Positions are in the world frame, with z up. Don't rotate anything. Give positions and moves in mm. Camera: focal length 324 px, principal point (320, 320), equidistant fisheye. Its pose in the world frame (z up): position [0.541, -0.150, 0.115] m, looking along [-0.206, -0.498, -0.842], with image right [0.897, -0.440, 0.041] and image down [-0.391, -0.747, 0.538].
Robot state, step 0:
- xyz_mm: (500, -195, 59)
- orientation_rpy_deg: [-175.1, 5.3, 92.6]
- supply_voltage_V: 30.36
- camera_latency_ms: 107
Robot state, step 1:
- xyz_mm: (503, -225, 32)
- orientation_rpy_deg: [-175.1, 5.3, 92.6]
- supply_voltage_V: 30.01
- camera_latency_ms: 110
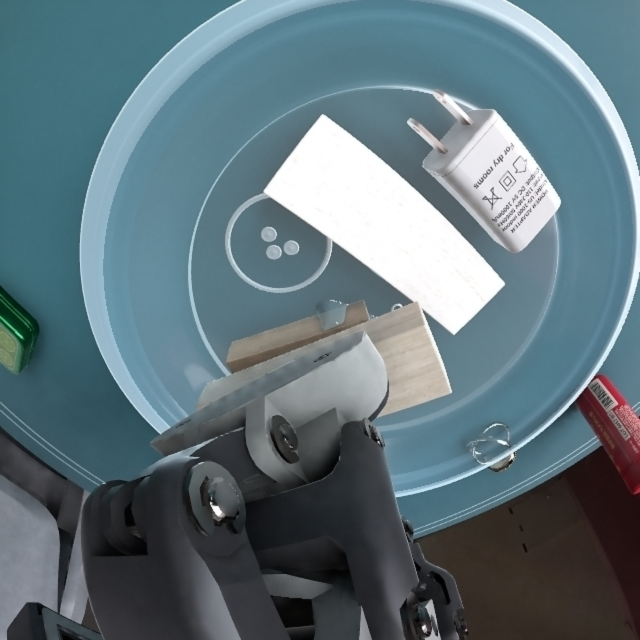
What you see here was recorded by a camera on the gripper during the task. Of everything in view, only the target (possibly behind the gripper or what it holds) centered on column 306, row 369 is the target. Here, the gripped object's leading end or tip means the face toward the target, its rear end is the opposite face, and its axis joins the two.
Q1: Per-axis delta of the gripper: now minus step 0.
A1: (3, -30, -27)
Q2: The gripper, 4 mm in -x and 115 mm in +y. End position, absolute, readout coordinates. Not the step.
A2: (499, -110, 32)
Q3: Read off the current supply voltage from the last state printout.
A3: 30.01 V
